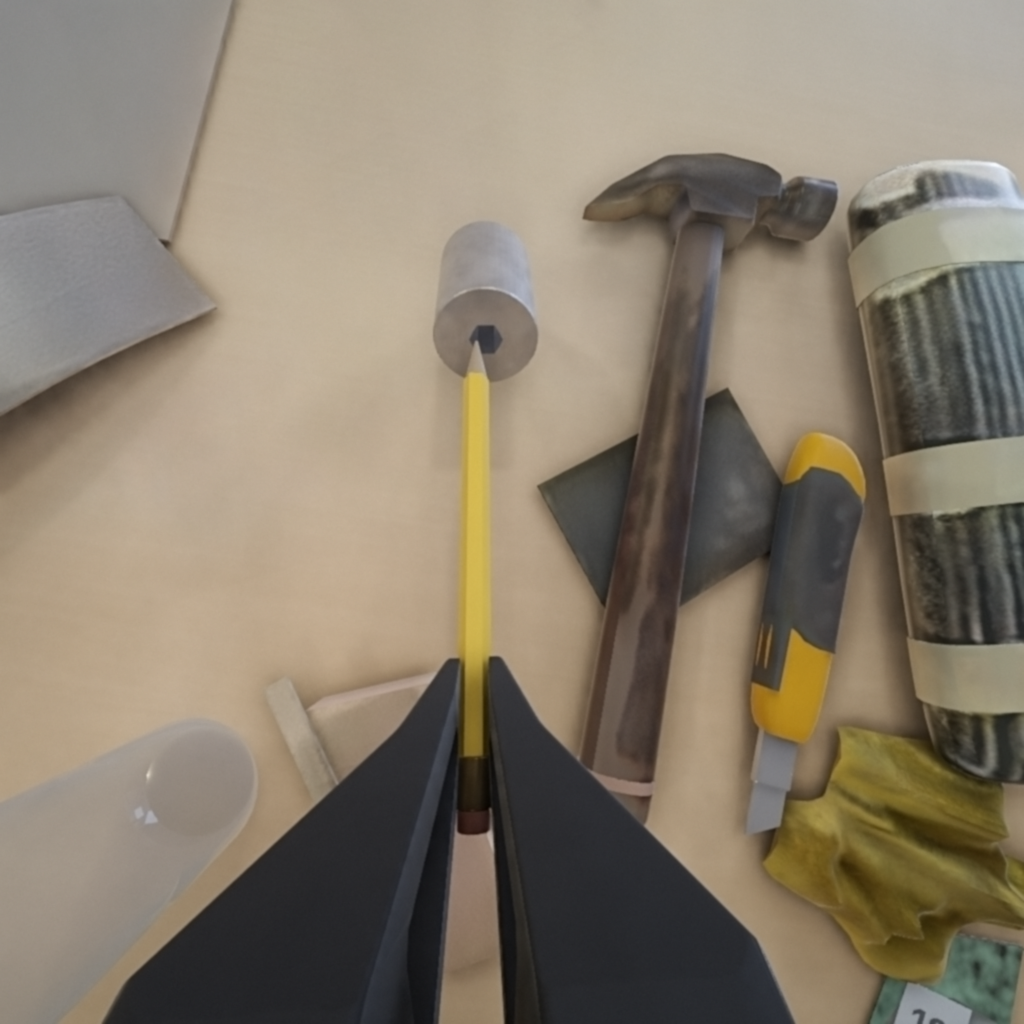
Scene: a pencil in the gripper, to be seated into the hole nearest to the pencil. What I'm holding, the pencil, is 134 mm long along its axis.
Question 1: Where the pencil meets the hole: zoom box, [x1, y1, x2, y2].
[400, 300, 570, 470]
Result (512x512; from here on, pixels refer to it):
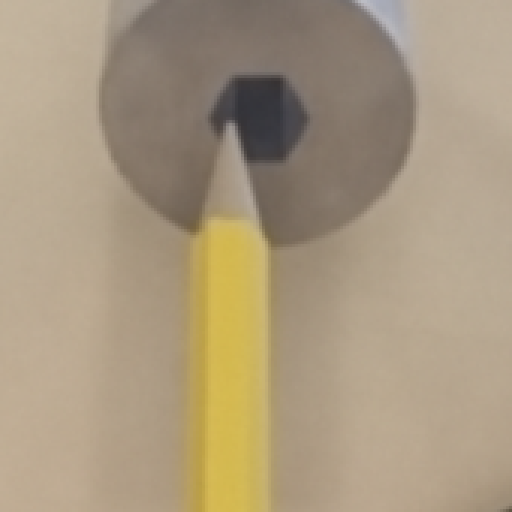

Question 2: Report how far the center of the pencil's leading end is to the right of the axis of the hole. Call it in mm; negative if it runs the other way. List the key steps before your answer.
Leading end at (230, 124), hole at (259, 120)
Gap along the axis ≈ 12.2 mm
Pushed straight in, it lands at (231, 63)
Its miss has a component of 28.2 px to the left
Scale that way ≈ 8.63 px/mm
Offset = 28.2 / 8.63 = 3.3 mm
=> -3.3

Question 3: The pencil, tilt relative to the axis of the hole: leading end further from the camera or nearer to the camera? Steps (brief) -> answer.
If it were straight, the pencil would be seen about 33° from end-on
It's seen about 45° from end-on
Its tail end leans 45 - 33 = 12° further from the camera, so its leading end points nearer to the camera
=> nearer

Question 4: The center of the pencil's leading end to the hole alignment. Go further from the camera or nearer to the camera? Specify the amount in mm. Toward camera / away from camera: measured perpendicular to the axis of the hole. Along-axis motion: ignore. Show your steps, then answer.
Leading end at (230, 124), hole at (259, 120)
Gap along the axis ≈ 12.2 mm
Pushed straight in, it lands at (231, 63)
Its miss has a component of 55.2 px nearer to the camera
Scale that way ≈ 7.9 px/mm
Offset = 55.2 / 7.9 = 7.0 mm
=> further, 7.0 mm
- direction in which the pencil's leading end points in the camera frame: [-0.03, -0.91, 0.41]
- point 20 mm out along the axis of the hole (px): (260, 224)
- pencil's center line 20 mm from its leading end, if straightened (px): (228, 239)
